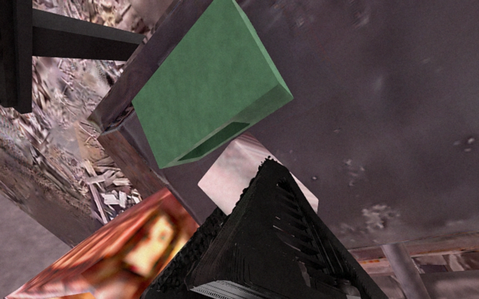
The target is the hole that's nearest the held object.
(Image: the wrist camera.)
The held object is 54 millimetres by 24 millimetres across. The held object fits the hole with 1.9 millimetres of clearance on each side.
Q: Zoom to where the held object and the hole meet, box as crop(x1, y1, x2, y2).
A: crop(150, 100, 290, 240)
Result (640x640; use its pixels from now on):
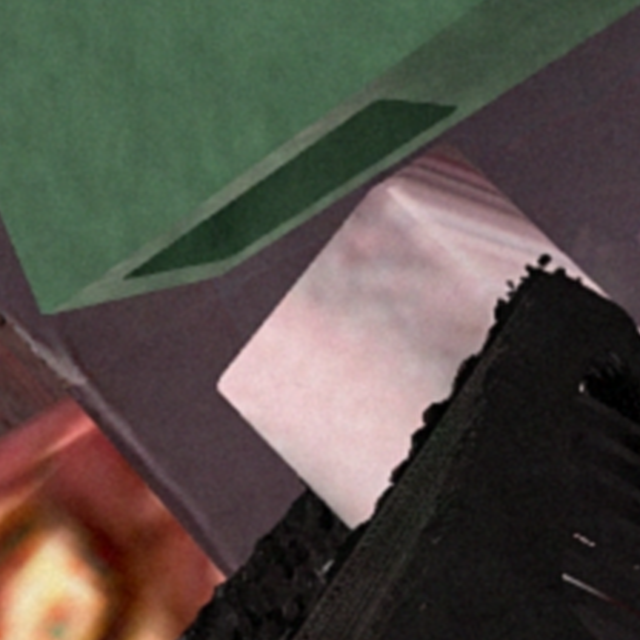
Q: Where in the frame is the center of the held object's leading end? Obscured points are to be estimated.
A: [323, 267]
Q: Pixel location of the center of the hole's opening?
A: [288, 194]
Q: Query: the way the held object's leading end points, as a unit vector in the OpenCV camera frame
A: [-0.71, -0.70, 0.08]
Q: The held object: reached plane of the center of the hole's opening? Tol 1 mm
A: no
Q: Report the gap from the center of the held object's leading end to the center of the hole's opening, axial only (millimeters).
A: 13.6 mm
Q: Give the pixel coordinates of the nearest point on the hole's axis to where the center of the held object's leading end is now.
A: [323, 268]
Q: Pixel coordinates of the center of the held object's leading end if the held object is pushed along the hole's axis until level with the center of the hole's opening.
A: [288, 193]
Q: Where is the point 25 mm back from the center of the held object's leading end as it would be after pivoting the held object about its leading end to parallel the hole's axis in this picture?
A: [390, 409]
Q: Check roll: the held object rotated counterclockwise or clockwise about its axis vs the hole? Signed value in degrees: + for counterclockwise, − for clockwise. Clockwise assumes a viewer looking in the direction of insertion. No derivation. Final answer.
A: 10.8
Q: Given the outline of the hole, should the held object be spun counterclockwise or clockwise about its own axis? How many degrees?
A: clockwise, 10.8°
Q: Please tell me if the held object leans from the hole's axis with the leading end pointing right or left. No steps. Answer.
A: left
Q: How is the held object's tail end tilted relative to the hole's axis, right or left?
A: right
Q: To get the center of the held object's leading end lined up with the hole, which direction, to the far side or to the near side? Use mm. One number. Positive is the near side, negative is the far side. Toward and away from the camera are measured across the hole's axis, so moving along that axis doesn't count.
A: -0.7
